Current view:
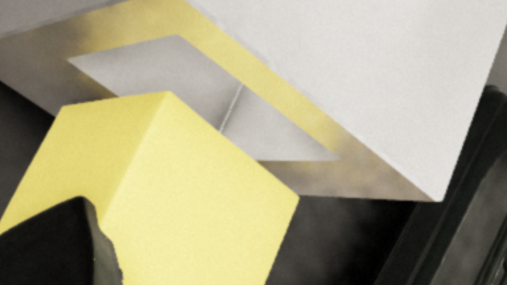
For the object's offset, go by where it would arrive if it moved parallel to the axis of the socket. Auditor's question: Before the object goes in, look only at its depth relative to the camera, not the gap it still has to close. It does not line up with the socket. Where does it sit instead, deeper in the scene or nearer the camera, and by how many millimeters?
Deeper in the scene, 14 mm
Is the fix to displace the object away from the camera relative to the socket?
No
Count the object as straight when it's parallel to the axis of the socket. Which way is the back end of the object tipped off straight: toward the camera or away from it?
The back end is tipped toward the camera.
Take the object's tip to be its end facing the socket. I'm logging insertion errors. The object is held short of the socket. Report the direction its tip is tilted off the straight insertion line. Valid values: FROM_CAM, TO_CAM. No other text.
FROM_CAM
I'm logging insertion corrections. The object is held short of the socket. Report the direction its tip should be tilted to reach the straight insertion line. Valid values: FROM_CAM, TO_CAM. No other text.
TO_CAM
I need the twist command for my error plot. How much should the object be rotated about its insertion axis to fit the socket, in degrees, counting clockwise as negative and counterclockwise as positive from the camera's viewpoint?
3°
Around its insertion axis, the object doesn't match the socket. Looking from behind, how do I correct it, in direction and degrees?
Counter-clockwise by 3°
